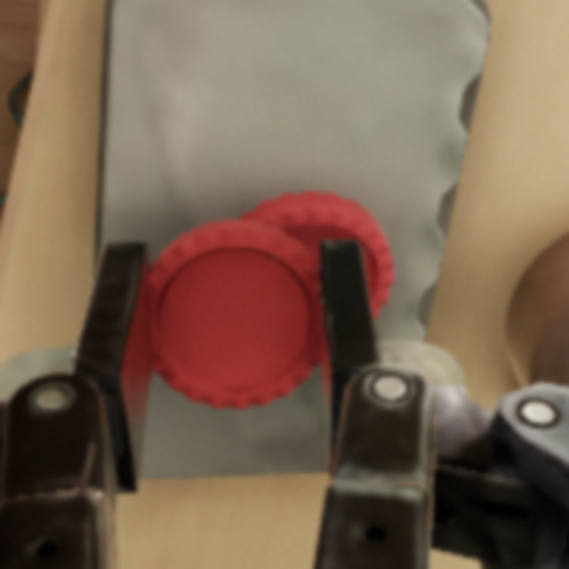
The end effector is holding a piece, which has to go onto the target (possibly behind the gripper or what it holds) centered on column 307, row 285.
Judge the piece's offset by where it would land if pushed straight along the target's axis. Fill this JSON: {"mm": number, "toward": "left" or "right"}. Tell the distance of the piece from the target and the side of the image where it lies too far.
{"mm": 12.7, "toward": "left"}
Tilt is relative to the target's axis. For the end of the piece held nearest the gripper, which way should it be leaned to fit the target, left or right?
right
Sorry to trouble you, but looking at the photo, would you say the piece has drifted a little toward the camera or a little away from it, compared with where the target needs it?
toward
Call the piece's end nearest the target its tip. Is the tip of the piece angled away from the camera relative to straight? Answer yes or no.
yes
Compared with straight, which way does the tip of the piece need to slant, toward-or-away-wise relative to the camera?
Toward the camera
